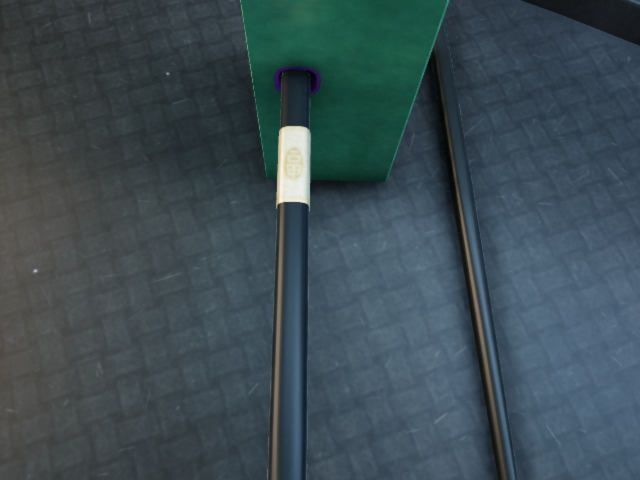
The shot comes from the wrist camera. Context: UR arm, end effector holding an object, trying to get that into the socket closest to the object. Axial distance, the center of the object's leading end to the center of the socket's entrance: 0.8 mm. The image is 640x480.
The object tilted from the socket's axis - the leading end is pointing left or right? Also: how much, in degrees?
Left, 1°

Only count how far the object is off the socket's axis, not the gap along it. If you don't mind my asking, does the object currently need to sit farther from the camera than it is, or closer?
farther

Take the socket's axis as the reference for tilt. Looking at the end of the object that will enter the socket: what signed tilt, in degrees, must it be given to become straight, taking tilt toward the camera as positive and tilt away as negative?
3°

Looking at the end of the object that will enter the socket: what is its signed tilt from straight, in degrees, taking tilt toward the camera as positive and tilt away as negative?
-3°
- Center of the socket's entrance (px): (297, 81)
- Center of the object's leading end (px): (296, 76)
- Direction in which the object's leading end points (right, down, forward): [0.00, -0.93, 0.37]
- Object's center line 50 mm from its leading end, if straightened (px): (289, 266)
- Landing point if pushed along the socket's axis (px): (296, 73)
